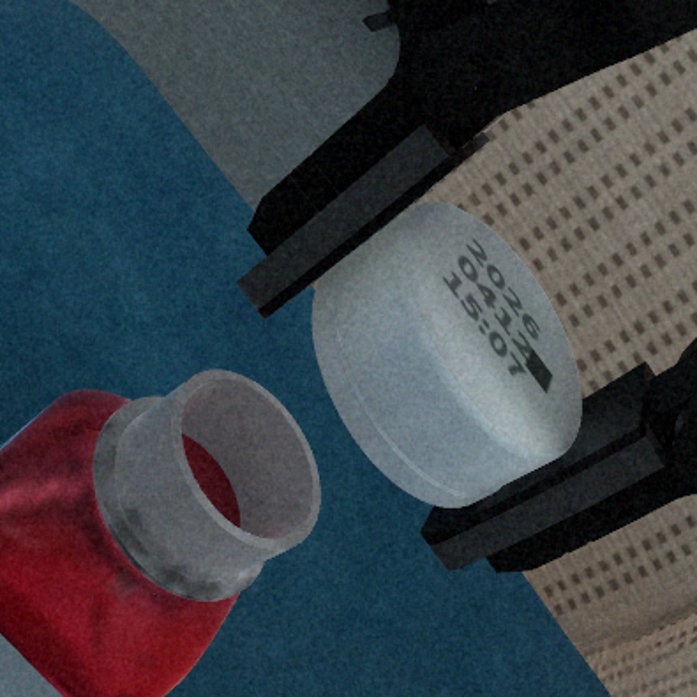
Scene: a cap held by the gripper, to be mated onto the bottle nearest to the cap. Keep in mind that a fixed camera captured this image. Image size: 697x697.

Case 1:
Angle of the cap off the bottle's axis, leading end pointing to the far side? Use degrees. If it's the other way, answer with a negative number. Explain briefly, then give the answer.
Leading end at (412, 377)
10 mm back along its center line: (465, 344)
If it were straight, that would be at (466, 342)
The difference has a component of 2.4 px to the near side
At about 2.75 px/mm, that's 2.4 / 2.75 = 0.9 mm
Its tail end leans asin(0.9 / 10) = 5° that way, so its leading end points to the far side
Answer: 5
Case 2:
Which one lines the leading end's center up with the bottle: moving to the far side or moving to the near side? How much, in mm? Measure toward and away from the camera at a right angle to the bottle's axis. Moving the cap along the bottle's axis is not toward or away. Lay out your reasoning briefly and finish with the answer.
Leading end at (412, 377), bottle at (251, 456)
Gap along the axis ≈ 34.4 mm
Pushed straight on, it lands at (253, 475)
Its miss has a component of 9.1 px to the near side
Scale that way ≈ 3.73 px/mm
Offset = 9.1 / 3.73 = 2.4 mm
Answer: 2.4 mm to the far side
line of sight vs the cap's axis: 58°
